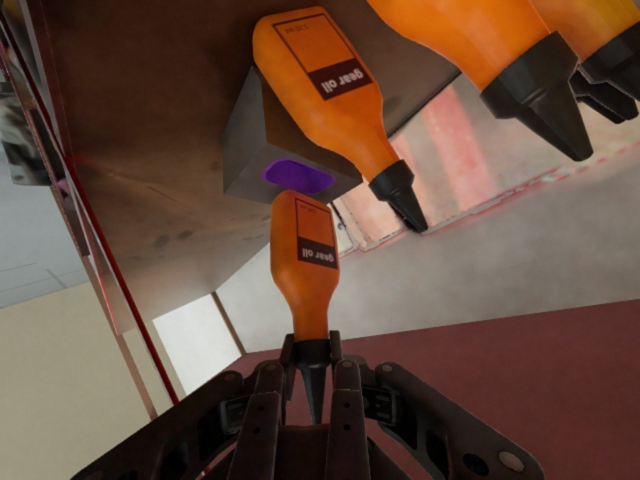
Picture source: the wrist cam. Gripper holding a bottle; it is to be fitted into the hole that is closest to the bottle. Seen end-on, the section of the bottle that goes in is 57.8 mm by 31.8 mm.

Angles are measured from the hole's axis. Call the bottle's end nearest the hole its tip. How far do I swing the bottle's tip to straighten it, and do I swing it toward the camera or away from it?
13.4°, toward the camera
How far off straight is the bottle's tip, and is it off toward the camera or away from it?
13.4°, away from the camera
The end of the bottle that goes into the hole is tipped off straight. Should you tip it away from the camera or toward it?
toward
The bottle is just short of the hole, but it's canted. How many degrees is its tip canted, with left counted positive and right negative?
-2.9°
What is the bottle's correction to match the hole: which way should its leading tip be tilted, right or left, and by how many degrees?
Left, 2.9 degrees
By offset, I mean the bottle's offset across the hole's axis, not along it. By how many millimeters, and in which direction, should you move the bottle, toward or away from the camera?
24.4 mm toward the camera
